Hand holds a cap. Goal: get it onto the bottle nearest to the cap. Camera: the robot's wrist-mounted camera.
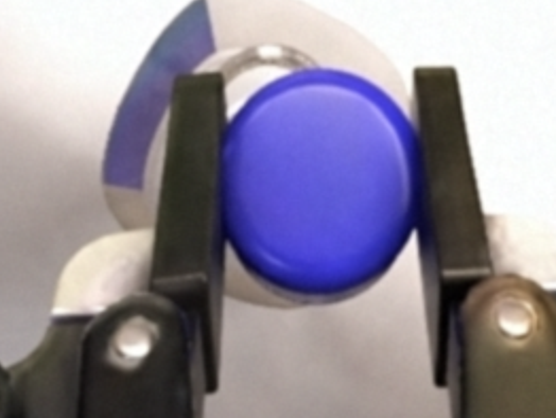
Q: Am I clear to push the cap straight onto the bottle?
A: Not yet. Swing the cap's rear end 3° right and 9° down in the image, pivoting on its leading end. Shift the cap 8 mm left and 14 mm up in the image. Then slide it straight on.

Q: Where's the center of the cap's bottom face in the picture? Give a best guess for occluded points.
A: (318, 198)

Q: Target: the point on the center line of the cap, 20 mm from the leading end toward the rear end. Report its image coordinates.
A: (319, 173)

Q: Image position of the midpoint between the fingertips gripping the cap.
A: (316, 114)

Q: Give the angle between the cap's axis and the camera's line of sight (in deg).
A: 9°

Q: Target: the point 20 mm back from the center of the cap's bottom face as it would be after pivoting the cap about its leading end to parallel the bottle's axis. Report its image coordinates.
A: (326, 196)

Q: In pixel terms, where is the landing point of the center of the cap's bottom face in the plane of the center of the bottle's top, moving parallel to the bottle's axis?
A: (311, 199)
